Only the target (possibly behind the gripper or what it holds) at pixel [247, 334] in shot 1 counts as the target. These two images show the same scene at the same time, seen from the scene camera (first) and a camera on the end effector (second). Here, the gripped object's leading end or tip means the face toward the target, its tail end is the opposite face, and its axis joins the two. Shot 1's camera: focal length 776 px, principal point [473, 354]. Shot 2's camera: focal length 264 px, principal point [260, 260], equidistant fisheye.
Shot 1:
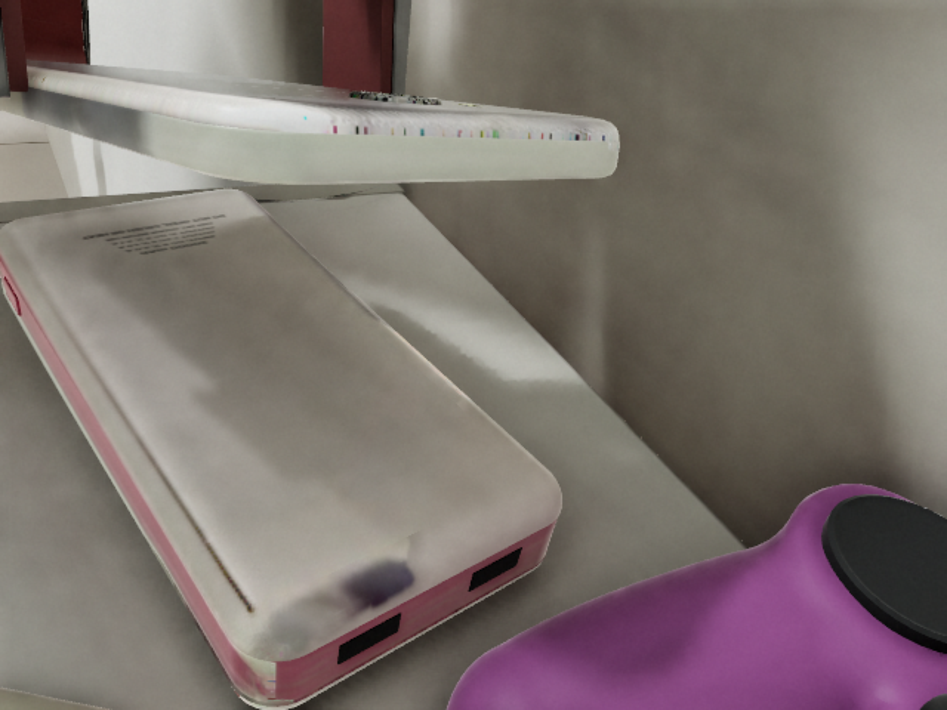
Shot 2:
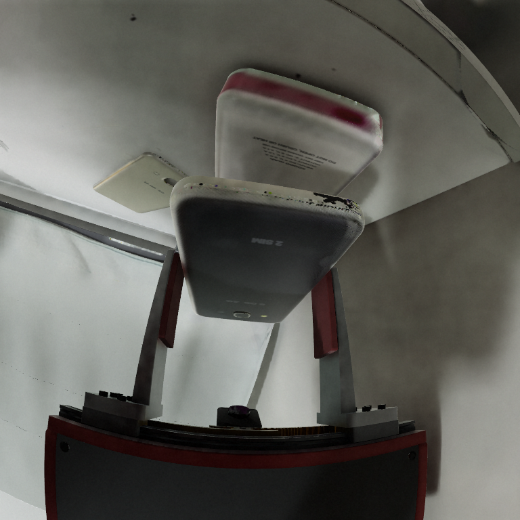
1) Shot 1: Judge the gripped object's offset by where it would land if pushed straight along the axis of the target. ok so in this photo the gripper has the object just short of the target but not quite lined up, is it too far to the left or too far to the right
too far to the left
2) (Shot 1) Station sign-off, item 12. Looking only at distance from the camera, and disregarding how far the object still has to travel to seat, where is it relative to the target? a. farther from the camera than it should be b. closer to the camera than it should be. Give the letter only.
a
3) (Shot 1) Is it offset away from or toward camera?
Away
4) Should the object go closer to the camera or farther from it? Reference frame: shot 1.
Closer
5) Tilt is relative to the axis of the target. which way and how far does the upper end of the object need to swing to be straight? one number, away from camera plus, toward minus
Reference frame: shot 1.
-17.7°
